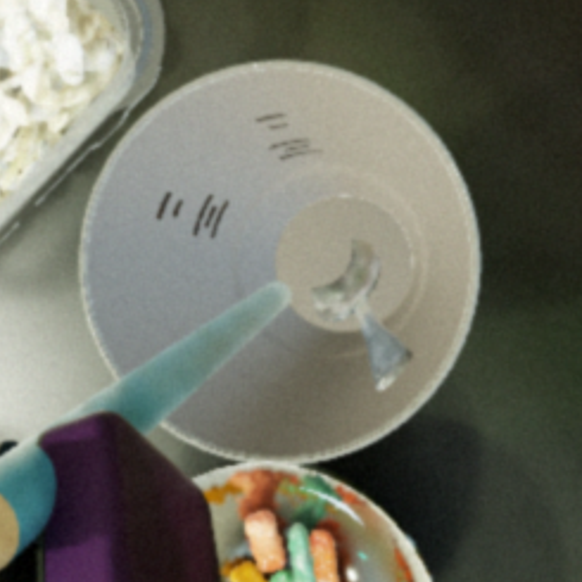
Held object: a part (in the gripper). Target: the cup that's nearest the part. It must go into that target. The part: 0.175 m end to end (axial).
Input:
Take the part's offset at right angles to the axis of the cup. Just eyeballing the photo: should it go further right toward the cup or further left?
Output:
It should go further left.
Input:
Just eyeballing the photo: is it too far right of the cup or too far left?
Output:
It's too far right.
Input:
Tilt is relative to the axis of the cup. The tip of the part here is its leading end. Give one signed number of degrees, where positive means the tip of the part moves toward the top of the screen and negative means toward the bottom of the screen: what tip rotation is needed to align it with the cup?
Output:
-3.7
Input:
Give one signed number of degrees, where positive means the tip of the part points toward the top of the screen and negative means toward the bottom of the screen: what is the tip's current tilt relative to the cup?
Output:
3.7
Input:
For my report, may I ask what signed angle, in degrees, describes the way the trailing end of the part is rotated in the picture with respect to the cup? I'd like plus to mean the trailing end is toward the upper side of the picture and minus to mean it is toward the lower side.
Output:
-3.7°
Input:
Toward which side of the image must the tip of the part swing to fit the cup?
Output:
Right
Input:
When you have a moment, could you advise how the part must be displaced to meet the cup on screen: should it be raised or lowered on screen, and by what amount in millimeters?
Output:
Raised, 7 mm
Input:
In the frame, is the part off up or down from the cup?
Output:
down
